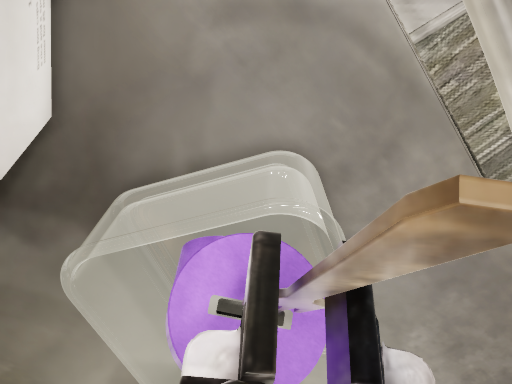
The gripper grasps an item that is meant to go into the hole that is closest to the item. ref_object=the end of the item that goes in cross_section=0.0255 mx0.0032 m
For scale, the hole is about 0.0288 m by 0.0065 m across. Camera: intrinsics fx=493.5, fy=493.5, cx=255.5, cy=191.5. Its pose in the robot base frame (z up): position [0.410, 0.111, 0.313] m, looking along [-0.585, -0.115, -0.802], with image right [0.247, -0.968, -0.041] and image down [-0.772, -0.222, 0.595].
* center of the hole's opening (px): (251, 312)
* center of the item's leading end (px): (271, 305)
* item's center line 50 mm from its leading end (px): (292, 296)
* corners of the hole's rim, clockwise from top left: (218, 297), (285, 310), (283, 326), (215, 313)
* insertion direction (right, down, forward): [-0.19, 0.34, 0.92]
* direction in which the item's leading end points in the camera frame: [-0.10, 0.28, 0.96]
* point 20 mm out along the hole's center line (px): (260, 306)
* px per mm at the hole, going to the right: 2.4
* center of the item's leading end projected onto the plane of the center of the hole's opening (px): (269, 307)
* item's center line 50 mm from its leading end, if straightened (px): (305, 285)
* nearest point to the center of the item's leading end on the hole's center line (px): (253, 310)
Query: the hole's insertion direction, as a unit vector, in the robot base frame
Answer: [-0.85, 0.00, -0.53]
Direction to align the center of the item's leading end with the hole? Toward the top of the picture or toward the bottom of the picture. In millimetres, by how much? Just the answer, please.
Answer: down, 2.3 mm
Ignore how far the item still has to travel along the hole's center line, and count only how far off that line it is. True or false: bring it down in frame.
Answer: True
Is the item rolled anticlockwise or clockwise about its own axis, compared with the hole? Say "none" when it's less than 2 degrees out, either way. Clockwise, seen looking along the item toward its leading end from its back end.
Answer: anticlockwise
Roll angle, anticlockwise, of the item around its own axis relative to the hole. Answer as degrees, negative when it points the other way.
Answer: 3
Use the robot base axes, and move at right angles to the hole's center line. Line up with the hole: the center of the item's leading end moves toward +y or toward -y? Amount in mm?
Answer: +y, 7.4 mm
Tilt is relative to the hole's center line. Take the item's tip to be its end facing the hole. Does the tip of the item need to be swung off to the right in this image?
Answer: No.
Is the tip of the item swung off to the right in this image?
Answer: Yes.
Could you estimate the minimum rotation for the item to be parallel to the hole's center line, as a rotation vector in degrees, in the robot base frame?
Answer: [2, 5, -4]
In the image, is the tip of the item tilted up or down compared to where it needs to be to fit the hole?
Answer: up
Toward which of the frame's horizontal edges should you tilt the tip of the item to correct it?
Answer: Toward the bottom edge
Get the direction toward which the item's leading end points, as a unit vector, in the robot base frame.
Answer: [-0.80, -0.07, -0.60]
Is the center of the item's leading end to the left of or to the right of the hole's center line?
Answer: right
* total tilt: 6 degrees
